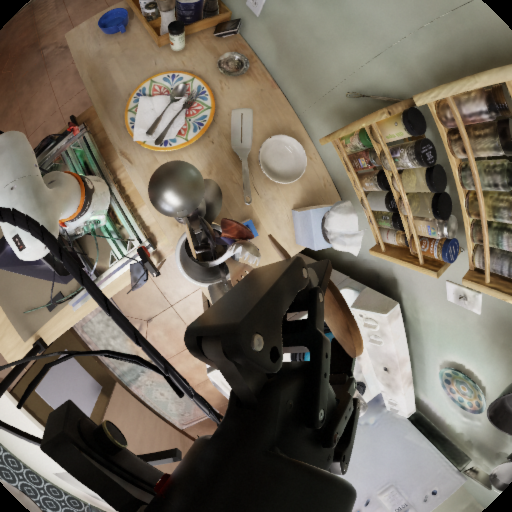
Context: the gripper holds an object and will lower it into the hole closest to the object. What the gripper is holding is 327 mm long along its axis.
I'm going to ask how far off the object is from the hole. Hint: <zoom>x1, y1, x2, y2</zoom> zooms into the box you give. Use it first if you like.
<zoom>210, 180, 310, 280</zoom>
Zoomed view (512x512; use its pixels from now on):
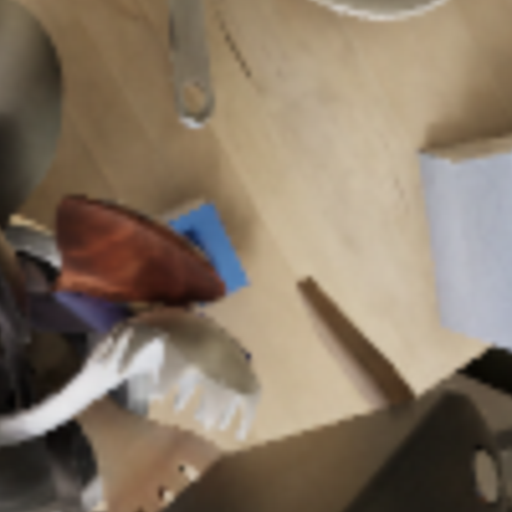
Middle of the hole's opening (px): (199, 255)
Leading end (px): (316, 308)
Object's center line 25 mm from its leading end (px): (327, 321)
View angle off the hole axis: 12 degrees
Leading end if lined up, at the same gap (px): (318, 312)
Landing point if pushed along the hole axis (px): (198, 252)

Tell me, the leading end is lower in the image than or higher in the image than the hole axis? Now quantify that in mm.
Unclear from this view: probably between 7.0 mm higher and 6.0 mm lower. I'd look again from closer, or from another side.

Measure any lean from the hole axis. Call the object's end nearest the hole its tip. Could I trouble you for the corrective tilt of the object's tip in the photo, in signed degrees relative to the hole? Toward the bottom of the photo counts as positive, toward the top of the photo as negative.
+2°

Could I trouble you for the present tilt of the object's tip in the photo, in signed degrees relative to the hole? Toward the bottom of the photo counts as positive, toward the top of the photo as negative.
-2°

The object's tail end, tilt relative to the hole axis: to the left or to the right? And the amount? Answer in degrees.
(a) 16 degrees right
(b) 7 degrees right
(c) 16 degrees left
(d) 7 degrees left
d

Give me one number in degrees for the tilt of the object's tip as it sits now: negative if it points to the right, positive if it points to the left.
-7°
